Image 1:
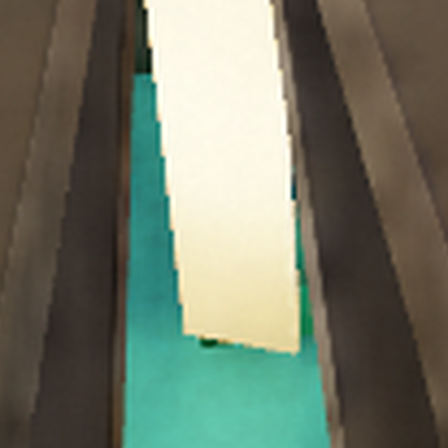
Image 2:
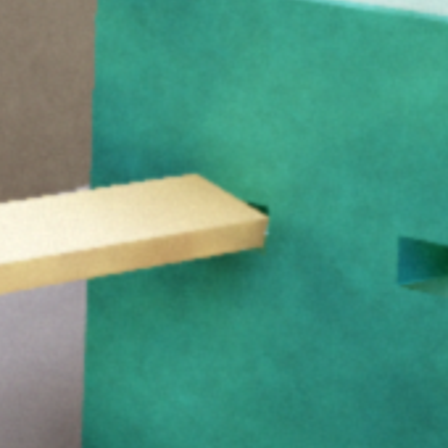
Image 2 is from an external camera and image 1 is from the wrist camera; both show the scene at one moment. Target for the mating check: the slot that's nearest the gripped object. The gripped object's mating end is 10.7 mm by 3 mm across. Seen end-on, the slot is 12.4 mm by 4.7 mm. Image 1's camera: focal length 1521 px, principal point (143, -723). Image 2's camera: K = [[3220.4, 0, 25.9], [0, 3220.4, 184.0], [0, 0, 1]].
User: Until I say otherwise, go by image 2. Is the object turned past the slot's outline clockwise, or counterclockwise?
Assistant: clockwise
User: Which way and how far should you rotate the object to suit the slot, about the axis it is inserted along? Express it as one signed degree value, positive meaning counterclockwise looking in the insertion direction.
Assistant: +14°
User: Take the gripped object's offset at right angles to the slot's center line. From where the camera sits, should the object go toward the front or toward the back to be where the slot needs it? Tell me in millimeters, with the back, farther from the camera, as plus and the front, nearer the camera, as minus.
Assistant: +2.4 mm
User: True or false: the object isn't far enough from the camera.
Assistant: True
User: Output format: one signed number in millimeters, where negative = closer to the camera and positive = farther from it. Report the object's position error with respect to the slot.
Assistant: -2.4
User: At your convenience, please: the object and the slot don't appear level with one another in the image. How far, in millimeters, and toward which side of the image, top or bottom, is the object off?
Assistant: Toward the top, 0.8 mm
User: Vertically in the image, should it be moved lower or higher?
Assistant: Lower
